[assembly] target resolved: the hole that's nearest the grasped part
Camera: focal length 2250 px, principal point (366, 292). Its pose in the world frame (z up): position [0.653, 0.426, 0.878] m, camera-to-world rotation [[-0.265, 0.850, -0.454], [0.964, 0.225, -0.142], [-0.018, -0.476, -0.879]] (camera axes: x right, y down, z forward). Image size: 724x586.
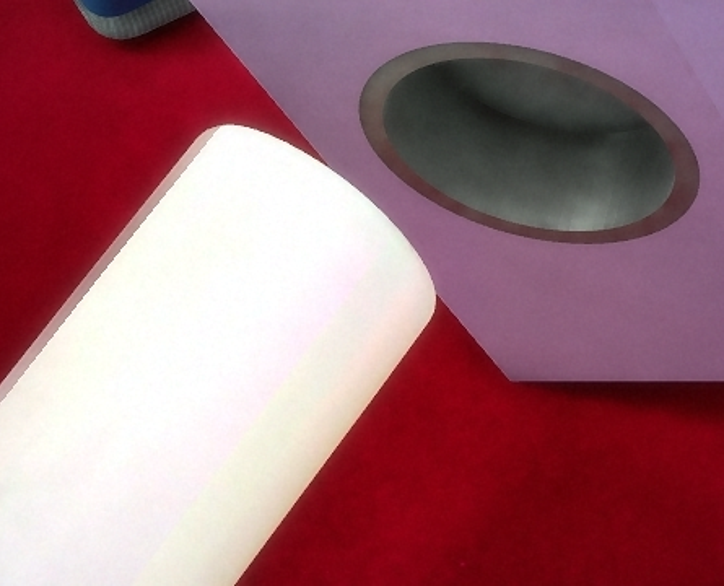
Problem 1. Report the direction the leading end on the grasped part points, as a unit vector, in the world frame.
[-0.94, 0.33, 0.05]
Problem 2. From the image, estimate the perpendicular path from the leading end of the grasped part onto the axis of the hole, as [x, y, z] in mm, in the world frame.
[0.0, 29.8, -3.1]
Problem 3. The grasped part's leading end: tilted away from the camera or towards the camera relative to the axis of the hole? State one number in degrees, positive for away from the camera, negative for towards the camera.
-6
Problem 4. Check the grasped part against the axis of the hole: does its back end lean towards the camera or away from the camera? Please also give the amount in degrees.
6° away
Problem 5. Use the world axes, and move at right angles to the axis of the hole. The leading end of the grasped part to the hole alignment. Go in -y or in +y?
+y
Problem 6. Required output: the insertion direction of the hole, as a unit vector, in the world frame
[-1.00, 0.00, 0.00]
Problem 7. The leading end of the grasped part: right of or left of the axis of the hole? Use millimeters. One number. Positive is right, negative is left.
-29.9
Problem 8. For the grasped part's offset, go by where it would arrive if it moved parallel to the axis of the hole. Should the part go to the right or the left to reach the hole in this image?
The right
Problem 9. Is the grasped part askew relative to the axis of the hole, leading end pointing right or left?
Right
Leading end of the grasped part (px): (319, 222)
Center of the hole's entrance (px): (527, 148)
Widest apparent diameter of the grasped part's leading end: 292 px
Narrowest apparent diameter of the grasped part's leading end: 102 px
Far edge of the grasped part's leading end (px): (312, 276)
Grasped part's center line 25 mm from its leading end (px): (231, 336)
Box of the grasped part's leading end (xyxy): [202, 120, 440, 317]
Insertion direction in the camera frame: [0.27, -0.85, 0.45]
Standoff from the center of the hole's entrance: 24.6 mm
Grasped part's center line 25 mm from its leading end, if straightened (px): (276, 351)
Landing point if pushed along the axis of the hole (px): (358, 101)
